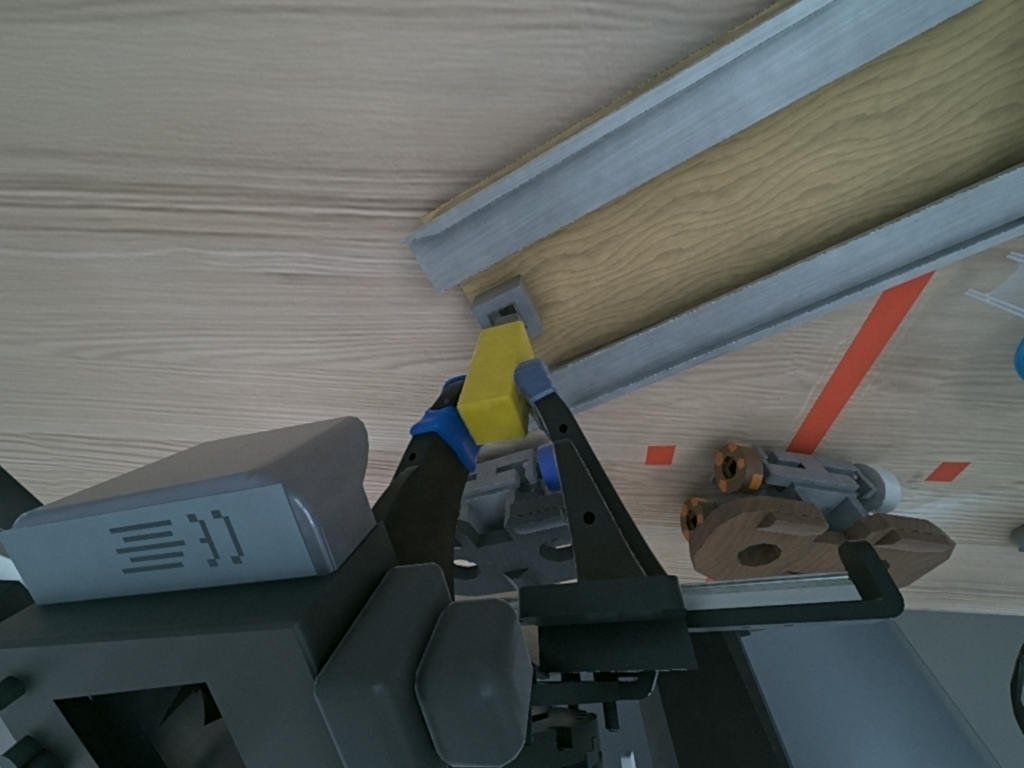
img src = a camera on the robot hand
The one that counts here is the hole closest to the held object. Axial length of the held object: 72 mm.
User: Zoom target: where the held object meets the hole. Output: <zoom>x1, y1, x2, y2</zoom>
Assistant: <zoom>460, 270, 570, 380</zoom>
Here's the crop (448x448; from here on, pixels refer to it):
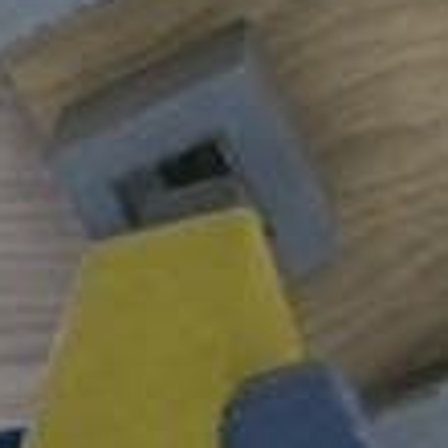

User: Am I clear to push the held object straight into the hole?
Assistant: Not yet. Tilt the held object's back end 3° toward the viewer, pivoting on its leading end. Turn it 10° anticlockwise, as seen from its back end. Move the held object 2 mm to the left and 2 mm away from the viewer. Then guide it straight in.

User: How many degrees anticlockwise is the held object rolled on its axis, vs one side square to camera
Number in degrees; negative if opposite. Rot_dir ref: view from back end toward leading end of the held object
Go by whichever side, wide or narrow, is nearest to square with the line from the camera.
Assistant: 28

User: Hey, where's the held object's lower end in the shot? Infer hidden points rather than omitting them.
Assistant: [209, 218]

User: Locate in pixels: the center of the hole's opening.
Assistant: [192, 208]

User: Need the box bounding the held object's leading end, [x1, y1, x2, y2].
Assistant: [153, 168, 264, 266]

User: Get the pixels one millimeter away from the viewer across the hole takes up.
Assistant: 7.3

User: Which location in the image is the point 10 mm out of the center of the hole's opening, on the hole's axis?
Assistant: [187, 243]

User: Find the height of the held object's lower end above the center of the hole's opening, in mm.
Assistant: 6 mm

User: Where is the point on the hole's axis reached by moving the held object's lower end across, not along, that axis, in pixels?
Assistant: [188, 230]

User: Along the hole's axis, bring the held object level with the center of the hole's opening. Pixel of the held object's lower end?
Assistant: [212, 196]
